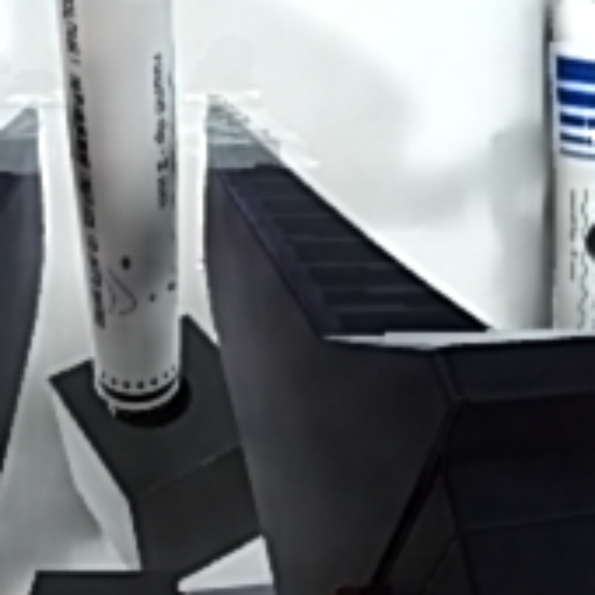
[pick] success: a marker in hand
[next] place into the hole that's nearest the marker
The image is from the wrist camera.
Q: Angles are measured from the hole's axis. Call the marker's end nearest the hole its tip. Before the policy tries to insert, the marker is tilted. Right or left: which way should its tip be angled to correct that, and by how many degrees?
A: Right, 3 degrees
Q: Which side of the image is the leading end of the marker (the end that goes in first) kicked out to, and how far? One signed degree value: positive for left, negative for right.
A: 3°
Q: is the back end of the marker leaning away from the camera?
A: no
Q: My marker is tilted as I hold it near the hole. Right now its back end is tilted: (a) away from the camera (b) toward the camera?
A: b
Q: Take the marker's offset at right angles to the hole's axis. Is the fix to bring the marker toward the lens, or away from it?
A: Away from the lens, 9 mm.
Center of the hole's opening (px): [150, 396]
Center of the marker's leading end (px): [138, 392]
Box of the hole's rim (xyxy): [108, 366, 191, 428]
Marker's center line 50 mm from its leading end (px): [125, 180]
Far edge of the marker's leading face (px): [134, 366]
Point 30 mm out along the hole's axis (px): [135, 288]
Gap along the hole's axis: 12 mm
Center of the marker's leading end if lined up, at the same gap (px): [144, 357]
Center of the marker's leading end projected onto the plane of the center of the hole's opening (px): [144, 430]
